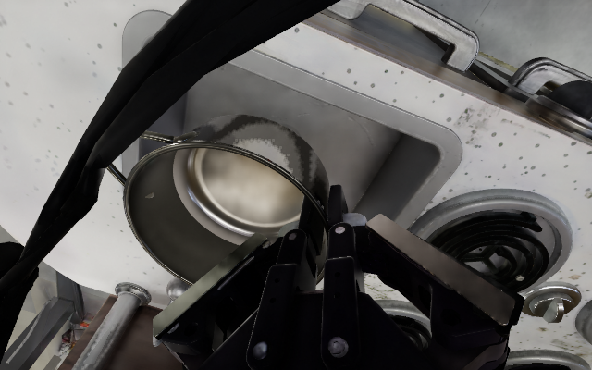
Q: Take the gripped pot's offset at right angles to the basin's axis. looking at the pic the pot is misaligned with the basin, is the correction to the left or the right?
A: to the right

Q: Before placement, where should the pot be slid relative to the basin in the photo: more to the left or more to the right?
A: It should be slid more to the right.

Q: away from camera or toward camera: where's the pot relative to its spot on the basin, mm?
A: toward camera, 8 mm

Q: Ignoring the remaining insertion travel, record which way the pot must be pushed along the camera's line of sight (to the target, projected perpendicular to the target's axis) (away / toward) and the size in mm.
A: Away, 8 mm

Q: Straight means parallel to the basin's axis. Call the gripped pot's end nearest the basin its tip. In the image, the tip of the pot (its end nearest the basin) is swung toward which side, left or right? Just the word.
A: right

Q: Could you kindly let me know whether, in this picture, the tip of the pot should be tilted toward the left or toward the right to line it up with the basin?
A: The tip should be tilted toward the left.

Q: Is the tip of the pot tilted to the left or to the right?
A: The tip is tilted to the right.
